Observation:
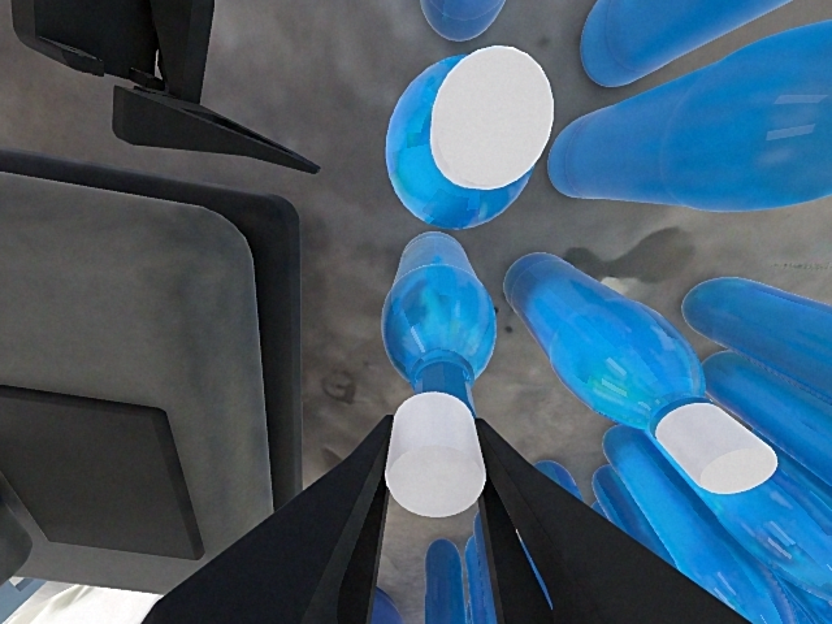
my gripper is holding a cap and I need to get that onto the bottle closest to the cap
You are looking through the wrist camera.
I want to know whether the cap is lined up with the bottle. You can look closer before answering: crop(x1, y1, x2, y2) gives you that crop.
crop(300, 330, 490, 520)
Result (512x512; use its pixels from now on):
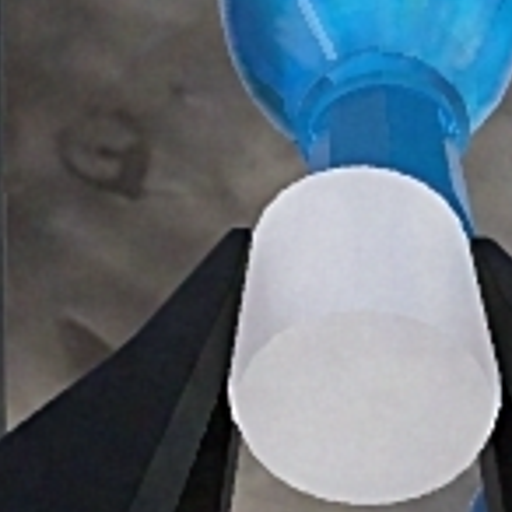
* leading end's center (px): (359, 260)
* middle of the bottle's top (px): (390, 235)
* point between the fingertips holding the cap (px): (359, 267)
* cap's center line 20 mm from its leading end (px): (362, 381)
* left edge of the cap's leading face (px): (250, 263)
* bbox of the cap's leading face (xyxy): [249, 166, 469, 346]
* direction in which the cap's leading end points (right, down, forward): [0.04, -0.32, 0.95]
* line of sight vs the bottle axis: 45 degrees
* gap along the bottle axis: 7.7 mm
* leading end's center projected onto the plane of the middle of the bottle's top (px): (358, 219)
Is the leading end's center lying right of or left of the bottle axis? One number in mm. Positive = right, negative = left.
-4.7
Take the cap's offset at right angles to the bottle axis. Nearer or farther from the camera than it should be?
nearer
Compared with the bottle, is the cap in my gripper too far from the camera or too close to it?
It's too close to the camera.
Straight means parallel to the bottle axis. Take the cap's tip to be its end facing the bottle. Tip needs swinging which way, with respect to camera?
Toward the camera.
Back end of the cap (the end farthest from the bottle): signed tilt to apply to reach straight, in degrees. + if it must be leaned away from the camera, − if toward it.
6°
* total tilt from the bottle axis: 6 degrees
